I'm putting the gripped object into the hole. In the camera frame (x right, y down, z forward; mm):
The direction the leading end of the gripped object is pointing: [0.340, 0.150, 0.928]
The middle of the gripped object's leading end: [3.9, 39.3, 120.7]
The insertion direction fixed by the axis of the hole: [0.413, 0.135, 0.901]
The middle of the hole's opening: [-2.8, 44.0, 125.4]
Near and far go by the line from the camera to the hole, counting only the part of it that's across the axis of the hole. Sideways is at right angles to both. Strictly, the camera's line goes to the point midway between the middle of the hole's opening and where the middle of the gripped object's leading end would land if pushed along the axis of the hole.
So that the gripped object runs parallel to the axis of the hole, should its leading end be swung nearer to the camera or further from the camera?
Nearer

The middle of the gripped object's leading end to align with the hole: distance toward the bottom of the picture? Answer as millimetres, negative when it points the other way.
0.3

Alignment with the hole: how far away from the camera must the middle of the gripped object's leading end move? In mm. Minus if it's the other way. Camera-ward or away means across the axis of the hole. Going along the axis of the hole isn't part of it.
9.2
